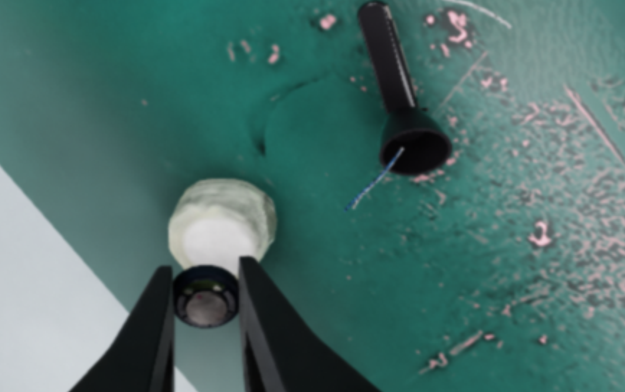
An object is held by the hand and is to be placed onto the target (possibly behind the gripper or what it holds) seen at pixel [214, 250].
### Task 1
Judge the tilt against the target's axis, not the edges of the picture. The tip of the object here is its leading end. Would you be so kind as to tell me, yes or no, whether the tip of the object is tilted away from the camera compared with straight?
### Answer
Yes

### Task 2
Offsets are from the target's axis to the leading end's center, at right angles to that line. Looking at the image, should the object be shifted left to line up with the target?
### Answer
Yes

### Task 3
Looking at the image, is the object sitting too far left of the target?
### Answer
No

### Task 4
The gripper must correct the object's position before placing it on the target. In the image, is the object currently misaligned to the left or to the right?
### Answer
To the right

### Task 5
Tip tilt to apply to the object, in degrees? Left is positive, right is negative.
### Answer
-13°

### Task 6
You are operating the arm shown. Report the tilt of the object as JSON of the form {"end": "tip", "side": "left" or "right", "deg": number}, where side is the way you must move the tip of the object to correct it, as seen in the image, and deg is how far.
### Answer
{"end": "tip", "side": "right", "deg": 13}

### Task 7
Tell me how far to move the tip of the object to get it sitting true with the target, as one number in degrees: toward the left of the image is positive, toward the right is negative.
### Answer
-13°

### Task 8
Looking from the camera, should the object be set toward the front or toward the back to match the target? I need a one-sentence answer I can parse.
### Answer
It should be set toward the front.
